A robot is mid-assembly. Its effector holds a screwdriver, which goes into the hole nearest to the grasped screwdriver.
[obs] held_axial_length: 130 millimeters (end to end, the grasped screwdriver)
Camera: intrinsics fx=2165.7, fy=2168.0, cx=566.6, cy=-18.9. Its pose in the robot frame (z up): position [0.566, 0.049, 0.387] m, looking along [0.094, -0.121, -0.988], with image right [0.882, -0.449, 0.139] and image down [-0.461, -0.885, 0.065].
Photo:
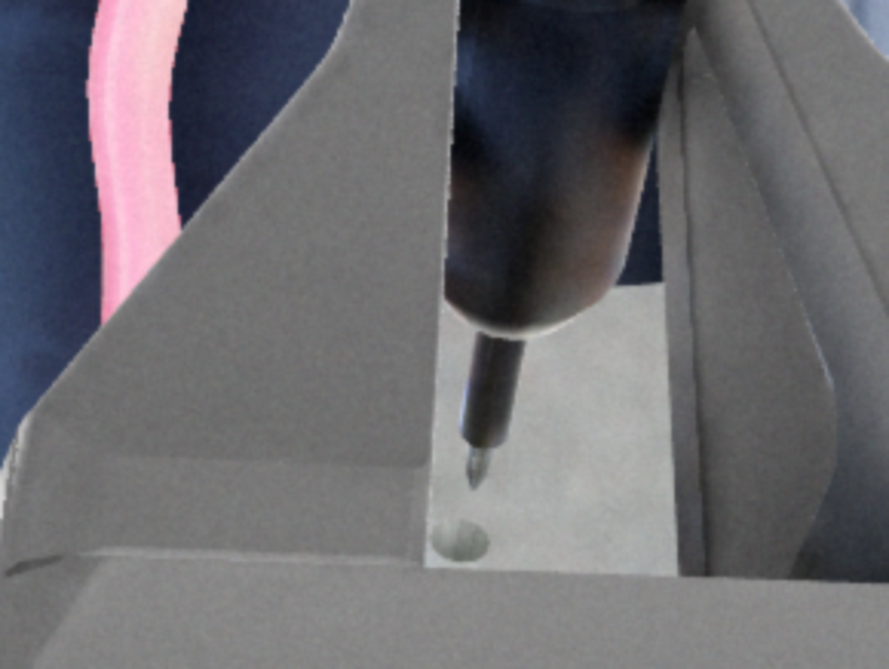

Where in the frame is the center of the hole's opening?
x=459, y=540

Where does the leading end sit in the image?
x=474, y=487

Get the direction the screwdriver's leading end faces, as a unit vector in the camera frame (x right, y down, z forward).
[-0.13, 0.72, 0.68]

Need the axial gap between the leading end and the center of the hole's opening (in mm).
5.3

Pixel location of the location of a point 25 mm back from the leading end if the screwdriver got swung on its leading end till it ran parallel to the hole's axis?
x=510, y=284

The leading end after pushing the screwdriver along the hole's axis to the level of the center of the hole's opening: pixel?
x=467, y=527

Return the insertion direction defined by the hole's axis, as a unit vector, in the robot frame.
[-0.49, -0.75, -0.44]

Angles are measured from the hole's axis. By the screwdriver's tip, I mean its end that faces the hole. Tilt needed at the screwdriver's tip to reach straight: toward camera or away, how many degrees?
Toward, 14°

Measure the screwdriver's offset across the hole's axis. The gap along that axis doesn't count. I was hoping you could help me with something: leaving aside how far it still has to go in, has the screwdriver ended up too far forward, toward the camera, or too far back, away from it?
back

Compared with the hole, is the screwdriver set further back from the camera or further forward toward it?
Further back

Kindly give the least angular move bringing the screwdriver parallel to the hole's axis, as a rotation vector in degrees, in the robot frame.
[-11, 8, -2]
